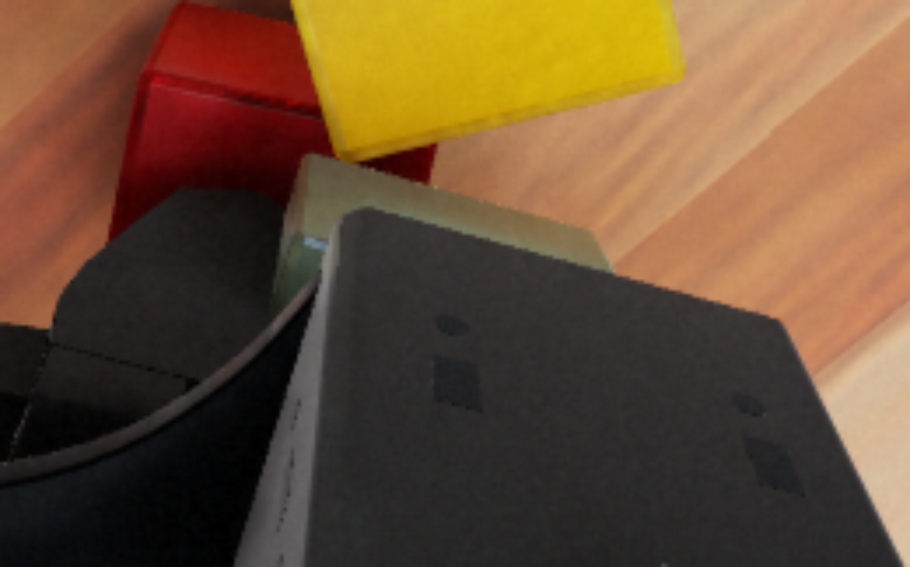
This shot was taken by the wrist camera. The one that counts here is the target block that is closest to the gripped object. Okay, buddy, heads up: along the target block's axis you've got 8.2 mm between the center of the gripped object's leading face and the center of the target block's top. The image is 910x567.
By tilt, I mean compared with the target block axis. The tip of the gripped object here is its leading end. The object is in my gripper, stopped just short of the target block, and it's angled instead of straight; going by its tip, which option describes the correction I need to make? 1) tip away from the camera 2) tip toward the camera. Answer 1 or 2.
2
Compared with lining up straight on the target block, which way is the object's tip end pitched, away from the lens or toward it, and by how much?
Away from the lens, 6°
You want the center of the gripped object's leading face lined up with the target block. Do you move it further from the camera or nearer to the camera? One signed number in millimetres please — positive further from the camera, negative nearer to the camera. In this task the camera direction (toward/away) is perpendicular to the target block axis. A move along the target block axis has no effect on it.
-5
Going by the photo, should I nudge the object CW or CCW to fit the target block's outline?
Nudge it 4° CCW.
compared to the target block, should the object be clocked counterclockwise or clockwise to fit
counterclockwise
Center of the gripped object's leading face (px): (408, 331)
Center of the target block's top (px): (261, 240)
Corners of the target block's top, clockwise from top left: (138, 69), (442, 134), (377, 399), (85, 342)
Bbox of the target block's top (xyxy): [85, 69, 442, 399]
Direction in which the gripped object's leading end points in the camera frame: [-0.06, -0.19, 0.98]
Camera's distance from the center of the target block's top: 17.0 cm
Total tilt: 6 degrees
